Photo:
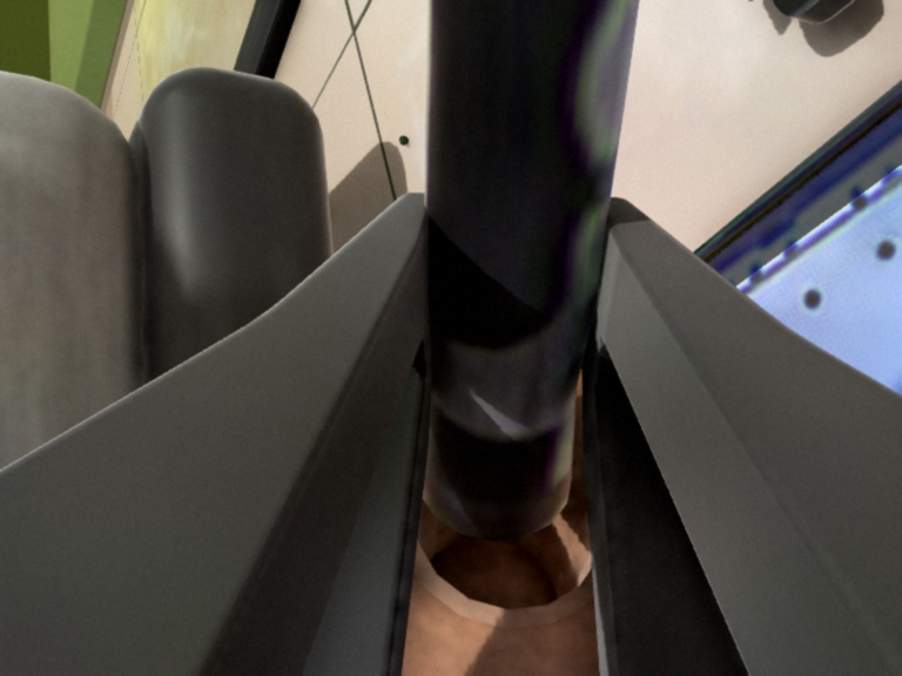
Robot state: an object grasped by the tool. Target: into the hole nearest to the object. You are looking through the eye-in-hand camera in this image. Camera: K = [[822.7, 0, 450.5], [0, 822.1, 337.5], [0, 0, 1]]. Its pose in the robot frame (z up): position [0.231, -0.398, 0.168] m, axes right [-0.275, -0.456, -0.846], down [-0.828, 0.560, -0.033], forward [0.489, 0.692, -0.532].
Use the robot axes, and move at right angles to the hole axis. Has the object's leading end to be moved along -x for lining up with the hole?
yes
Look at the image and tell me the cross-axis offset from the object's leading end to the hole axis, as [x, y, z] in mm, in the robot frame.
[-3.4, -0.8, -0.9]
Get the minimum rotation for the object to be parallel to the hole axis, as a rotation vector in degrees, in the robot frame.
[-1, -4, -10]
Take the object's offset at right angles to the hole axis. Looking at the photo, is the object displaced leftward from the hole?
Yes
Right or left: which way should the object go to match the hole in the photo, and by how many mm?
Right, 2.7 mm
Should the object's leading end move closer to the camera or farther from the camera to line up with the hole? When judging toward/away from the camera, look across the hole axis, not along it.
closer
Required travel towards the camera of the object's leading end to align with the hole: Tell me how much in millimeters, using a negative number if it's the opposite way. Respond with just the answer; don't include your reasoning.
2.3
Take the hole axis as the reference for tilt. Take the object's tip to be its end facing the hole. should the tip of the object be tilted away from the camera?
yes
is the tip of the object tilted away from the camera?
no
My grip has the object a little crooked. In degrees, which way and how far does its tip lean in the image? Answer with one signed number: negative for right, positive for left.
-5°
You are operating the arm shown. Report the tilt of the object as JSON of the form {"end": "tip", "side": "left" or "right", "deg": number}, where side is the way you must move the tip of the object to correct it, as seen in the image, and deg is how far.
{"end": "tip", "side": "left", "deg": 5}
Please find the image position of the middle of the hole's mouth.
(509, 514)
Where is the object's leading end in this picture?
(493, 483)
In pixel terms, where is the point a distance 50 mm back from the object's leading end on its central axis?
(523, 104)
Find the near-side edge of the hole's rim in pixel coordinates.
(488, 606)
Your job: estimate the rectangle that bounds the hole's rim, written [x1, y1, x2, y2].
[415, 433, 603, 608]
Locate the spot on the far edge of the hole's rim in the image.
(527, 434)
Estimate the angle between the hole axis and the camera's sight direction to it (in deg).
26°
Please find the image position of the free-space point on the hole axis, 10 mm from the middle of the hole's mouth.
(519, 475)
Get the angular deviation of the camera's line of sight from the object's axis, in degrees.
38°
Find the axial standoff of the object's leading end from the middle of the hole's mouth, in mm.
2.5 mm
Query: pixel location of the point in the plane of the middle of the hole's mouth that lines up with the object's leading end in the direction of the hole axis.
(492, 492)
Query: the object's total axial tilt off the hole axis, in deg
10°
